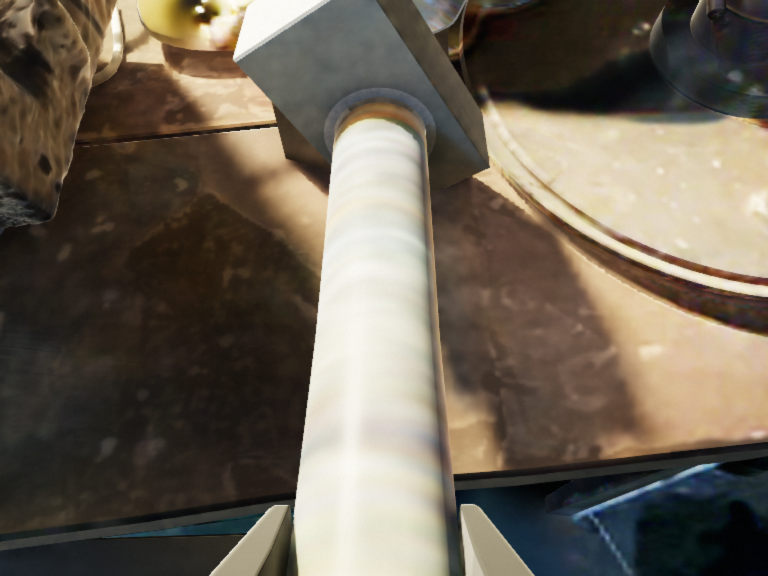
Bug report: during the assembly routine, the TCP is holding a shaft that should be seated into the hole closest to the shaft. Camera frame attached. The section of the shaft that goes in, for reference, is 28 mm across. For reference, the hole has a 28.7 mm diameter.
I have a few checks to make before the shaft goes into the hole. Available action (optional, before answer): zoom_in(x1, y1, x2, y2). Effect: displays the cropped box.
zoom_in(180, 0, 640, 460)
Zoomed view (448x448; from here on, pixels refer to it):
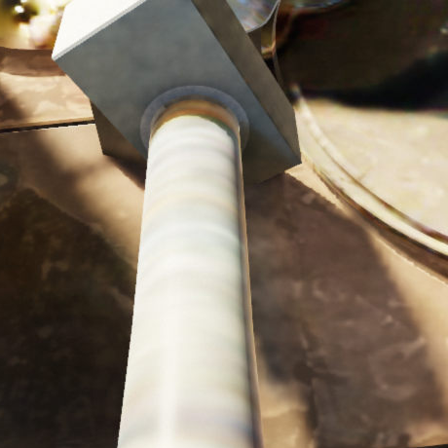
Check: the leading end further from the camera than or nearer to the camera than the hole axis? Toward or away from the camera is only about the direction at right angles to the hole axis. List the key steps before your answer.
Leading end at (195, 139), hole at (194, 132)
Gap along the axis ≈ 5.9 mm
Pushed straight in, it lands at (195, 127)
Its miss has a component of 5.5 px nearer to the camera
Scale that way ≈ 2.51 px/mm
Offset = 5.5 / 2.51 = 2.2 mm
Answer: nearer
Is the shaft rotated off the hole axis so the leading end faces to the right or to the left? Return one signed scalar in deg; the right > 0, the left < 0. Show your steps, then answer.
Leading end at (195, 139)
50 mm back along its center line: (193, 246)
If it were straight, that would be at (192, 262)
The difference has a component of 0.7 px to the right
At about 3.85 px/mm, that's 0.7 / 3.85 = 0.2 mm
Its rear end leans asin(0.2 / 50) = 0° that way
Answer: 0
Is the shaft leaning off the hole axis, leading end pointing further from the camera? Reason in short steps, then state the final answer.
Leading end at (195, 139)
50 mm back along its center line: (193, 246)
If it were straight, that would be at (192, 262)
The difference has a component of 14.8 px nearer to the camera
At about 2.48 px/mm, that's 14.8 / 2.48 = 6.0 mm
Its rear end leans asin(6.0 / 50) = 7° that way, so its leading end points further from the camera
Answer: yes
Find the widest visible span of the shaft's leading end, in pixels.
90 px
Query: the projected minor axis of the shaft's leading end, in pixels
77 px
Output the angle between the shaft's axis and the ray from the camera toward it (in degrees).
32 deg
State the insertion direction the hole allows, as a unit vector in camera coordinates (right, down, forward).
[0.01, -0.79, 0.61]
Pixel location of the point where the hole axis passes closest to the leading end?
(194, 144)
